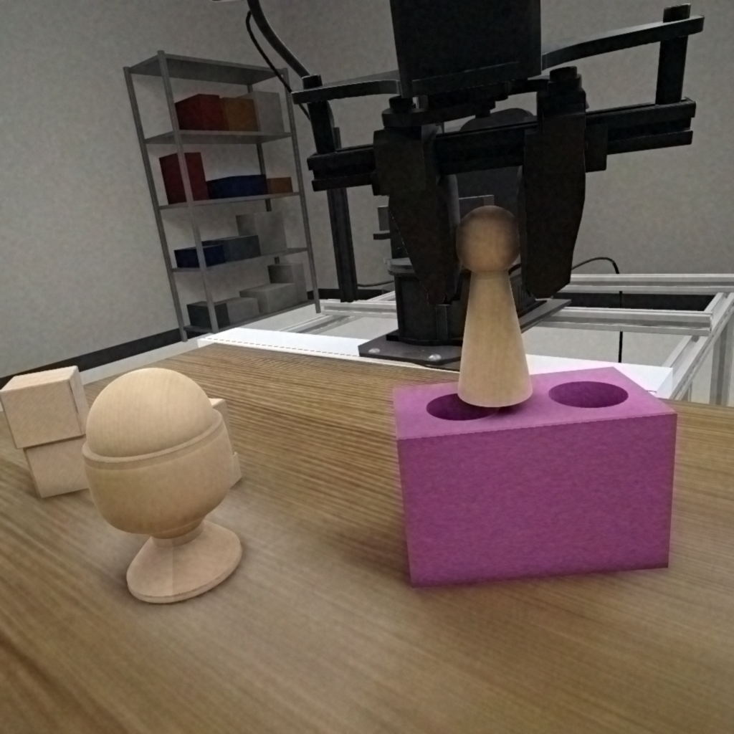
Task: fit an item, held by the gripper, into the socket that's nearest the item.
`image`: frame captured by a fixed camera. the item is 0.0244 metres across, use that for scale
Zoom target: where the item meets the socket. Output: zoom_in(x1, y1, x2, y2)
zoom_in(340, 90, 700, 450)
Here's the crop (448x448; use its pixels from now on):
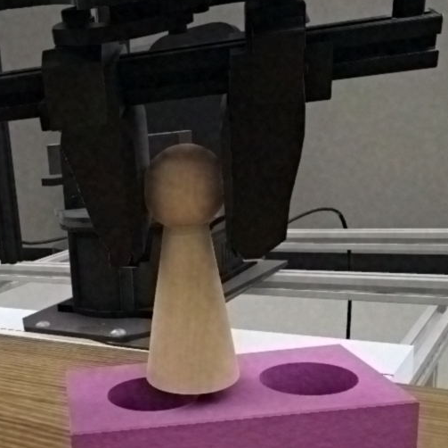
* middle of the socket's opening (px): (153, 392)
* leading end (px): (192, 375)
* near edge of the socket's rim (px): (152, 411)
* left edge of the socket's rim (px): (107, 394)
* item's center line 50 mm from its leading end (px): (184, 187)
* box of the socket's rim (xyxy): [107, 376, 200, 411]
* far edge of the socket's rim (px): (153, 376)
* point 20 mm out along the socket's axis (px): (148, 322)
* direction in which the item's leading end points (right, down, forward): [0.12, 0.93, 0.34]
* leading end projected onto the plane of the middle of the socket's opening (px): (193, 391)
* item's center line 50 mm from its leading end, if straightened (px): (183, 186)
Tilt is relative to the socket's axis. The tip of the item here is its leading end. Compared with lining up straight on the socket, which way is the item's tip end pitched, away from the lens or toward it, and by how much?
Away from the lens, 3°
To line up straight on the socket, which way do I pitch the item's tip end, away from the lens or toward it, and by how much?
Toward the lens, 3°
